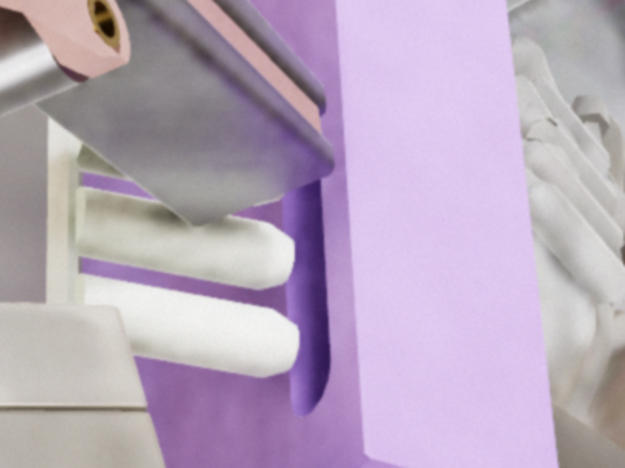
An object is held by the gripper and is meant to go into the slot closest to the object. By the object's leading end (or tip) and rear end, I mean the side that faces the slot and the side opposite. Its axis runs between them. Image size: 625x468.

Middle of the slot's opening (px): [304, 250]
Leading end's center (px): [284, 218]
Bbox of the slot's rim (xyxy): [280, 96, 330, 415]
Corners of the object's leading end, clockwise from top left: [287, 59], [302, 357], [280, 387], [267, 92]
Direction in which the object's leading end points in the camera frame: [0.92, 0.19, 0.35]
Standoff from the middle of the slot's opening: 3.5 mm
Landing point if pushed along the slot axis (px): [308, 226]
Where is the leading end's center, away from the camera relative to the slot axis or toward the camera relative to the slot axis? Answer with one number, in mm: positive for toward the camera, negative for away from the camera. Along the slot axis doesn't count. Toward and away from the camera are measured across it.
-0.9
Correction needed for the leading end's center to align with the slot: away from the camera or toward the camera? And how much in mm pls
Toward, 0.9 mm
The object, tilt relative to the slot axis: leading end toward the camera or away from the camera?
Toward
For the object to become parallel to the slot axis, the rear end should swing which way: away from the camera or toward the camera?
Toward
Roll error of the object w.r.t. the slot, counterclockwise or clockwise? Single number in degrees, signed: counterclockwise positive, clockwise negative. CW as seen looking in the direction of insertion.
-2
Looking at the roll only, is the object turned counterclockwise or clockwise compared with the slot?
Clockwise
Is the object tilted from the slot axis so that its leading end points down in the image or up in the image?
Up
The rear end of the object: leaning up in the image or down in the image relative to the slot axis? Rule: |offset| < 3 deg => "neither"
Down
